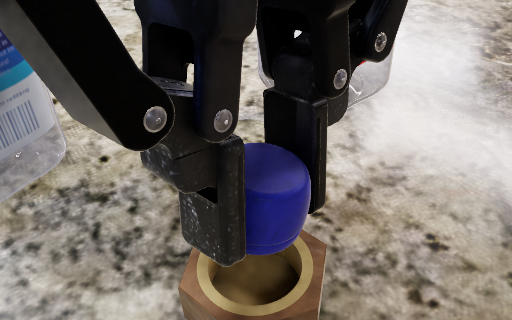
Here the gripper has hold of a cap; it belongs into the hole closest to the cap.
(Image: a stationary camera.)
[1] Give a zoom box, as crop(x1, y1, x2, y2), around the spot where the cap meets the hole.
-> crop(100, 80, 340, 320)
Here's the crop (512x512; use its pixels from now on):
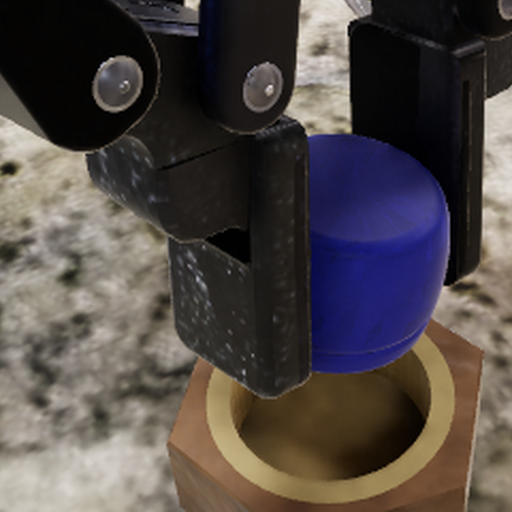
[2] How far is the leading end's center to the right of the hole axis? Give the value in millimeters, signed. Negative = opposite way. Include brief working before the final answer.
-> Leading end at (326, 302), hole at (330, 393)
Gap along the axis ≈ 24.0 mm
Pushed straight in, it lands at (331, 402)
Its miss has a component of 1.1 px to the right
Scale that way ≈ 6.17 px/mm
Offset = 1.1 / 6.17 = 0.2 mm
Answer: 0.2
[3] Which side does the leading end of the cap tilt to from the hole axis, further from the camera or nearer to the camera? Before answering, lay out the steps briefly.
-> Leading end at (326, 302)
20 mm back along its center line: (345, 198)
If it were straight, that would be at (320, 204)
The difference has a component of 6.5 px further from the camera
At about 5.02 px/mm, that's 6.5 / 5.02 = 1.3 mm
Its top leans asin(1.3 / 20) = 4° that way, so its leading end points nearer to the camera
Answer: nearer
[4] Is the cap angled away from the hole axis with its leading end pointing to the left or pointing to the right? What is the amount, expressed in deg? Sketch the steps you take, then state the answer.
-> Leading end at (326, 302)
20 mm back along its center line: (345, 198)
If it were straight, that would be at (320, 204)
The difference has a component of 24.8 px to the right
At about 7.32 px/mm, that's 24.8 / 7.32 = 3.4 mm
Its top leans asin(3.4 / 20) = 10° that way, so its leading end points to the left
Answer: left, 10°
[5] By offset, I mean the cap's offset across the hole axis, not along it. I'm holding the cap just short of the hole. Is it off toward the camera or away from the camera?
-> It's off toward the camera.
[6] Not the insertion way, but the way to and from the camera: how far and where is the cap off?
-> 1.7 mm too close to the camera
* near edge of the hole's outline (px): (335, 481)
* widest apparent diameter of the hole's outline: 202 px
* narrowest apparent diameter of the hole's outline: 163 px
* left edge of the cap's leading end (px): (224, 296)
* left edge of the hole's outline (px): (229, 399)
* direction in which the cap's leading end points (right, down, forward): [-0.13, 0.79, 0.60]
